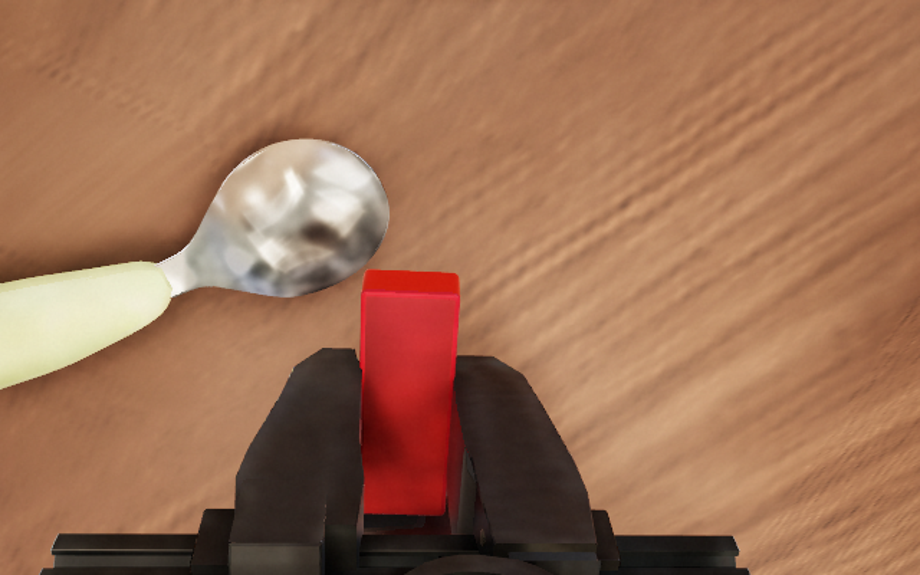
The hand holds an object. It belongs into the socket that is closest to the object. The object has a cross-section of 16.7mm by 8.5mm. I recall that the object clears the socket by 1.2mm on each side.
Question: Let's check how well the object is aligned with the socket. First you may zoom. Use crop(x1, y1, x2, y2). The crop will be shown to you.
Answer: crop(120, 155, 540, 575)
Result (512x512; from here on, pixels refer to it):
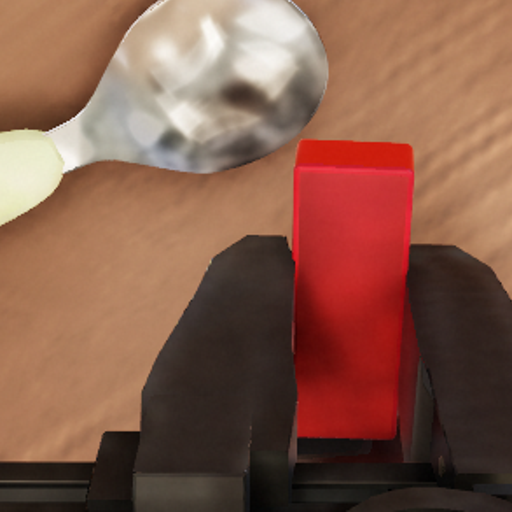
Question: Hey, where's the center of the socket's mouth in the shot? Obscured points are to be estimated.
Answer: [307, 428]
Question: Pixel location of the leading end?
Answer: [343, 421]
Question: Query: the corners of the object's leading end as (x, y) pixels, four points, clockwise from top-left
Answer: [292, 402], [395, 405], [396, 442], [289, 439]
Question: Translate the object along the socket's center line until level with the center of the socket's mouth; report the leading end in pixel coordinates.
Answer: [346, 433]
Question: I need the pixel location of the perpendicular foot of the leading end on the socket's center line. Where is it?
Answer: [304, 417]
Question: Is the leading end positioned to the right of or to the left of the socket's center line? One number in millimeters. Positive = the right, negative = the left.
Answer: 6
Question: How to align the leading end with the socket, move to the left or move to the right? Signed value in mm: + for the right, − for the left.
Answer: -6
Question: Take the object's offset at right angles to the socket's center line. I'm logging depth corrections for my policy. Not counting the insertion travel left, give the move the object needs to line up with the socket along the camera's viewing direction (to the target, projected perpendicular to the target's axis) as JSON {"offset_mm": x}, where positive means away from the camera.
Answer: {"offset_mm": 4}
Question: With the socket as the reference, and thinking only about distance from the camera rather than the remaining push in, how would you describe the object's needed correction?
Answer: Further from the camera
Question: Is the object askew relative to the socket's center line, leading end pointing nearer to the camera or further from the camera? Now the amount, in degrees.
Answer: 1° nearer
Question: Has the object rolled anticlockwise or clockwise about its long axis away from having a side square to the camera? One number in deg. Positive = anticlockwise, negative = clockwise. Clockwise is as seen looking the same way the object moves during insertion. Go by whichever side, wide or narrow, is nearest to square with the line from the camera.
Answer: 0
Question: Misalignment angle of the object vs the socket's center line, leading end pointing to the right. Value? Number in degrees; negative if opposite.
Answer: -15
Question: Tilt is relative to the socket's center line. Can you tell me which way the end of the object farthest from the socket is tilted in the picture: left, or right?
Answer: Right
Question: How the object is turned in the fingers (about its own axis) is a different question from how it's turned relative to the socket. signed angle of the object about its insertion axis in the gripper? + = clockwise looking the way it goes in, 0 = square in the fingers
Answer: +2°
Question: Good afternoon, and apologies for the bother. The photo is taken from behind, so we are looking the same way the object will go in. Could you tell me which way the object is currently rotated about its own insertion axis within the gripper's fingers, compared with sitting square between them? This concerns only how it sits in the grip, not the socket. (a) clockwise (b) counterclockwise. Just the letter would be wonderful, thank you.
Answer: a
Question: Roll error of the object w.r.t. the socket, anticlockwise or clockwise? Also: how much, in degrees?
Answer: 4° anticlockwise
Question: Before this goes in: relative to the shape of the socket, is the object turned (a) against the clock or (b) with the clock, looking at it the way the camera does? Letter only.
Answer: a
